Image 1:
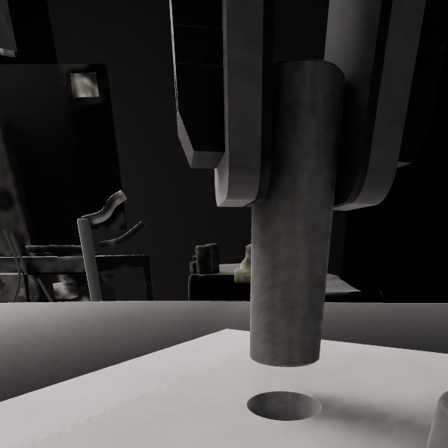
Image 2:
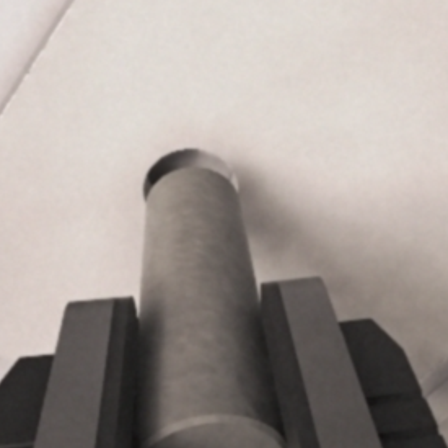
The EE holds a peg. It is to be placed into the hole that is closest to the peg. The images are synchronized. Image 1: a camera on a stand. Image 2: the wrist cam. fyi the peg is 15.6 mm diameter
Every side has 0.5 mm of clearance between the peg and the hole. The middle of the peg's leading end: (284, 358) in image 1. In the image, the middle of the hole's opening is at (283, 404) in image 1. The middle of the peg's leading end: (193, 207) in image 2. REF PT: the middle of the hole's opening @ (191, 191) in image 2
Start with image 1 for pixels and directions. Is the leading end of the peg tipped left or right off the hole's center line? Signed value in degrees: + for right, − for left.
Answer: -1
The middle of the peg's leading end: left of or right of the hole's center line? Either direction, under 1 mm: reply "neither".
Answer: neither
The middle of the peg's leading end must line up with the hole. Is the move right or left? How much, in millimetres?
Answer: Right, 0.4 mm
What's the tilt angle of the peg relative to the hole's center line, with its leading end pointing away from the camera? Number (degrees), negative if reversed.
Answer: -1
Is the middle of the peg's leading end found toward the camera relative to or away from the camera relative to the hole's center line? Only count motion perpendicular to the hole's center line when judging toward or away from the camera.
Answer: Away
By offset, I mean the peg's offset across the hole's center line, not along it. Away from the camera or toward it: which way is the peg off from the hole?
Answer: away
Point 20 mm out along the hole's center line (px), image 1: (287, 315)
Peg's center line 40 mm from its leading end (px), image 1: (295, 143)
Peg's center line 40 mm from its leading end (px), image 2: (206, 399)
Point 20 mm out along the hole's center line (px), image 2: (193, 258)
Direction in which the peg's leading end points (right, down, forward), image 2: [-0.14, -0.51, 0.85]
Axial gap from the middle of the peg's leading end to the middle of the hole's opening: 10.1 mm
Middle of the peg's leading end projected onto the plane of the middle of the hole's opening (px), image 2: (192, 177)
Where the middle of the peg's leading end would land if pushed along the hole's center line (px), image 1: (282, 399)
